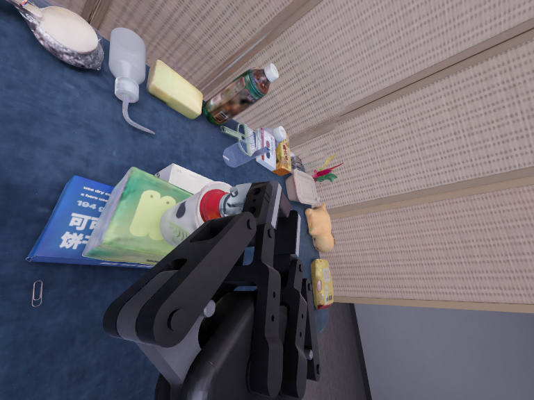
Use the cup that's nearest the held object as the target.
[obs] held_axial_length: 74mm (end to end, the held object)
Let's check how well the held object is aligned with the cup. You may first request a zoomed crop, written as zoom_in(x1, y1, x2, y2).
zoom_in(120, 90, 370, 340)
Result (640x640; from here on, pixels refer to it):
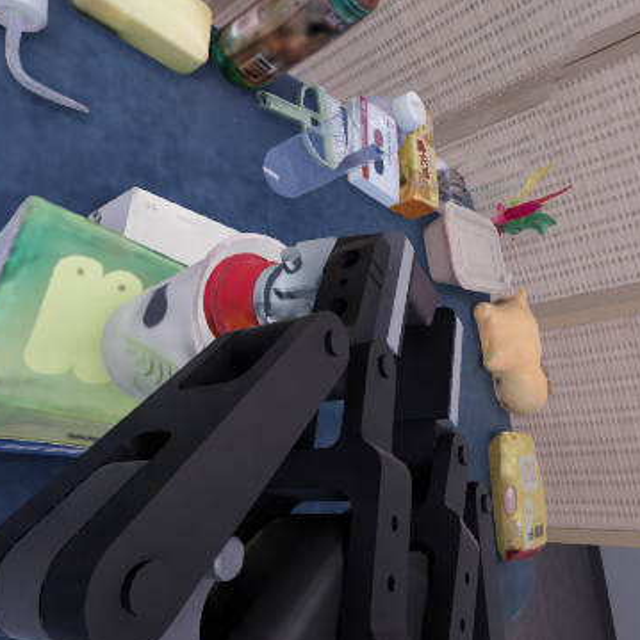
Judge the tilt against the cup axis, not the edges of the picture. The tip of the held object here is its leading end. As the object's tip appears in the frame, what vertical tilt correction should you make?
Tip tilted down
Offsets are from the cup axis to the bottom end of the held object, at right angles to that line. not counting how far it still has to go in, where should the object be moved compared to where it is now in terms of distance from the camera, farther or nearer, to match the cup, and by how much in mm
farther, 20.3 mm
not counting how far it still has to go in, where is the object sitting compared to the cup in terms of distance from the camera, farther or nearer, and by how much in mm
nearer, 20.3 mm
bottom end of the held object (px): (241, 303)
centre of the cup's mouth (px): (268, 318)
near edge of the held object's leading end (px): (201, 313)
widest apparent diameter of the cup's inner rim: 165 px
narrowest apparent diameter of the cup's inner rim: 123 px
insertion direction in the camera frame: [-0.80, 0.23, 0.56]
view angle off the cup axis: 43.8 degrees
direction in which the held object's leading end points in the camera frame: [-0.83, 0.07, 0.56]
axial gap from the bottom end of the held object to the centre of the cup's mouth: 10.0 mm
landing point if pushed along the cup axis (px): (224, 308)
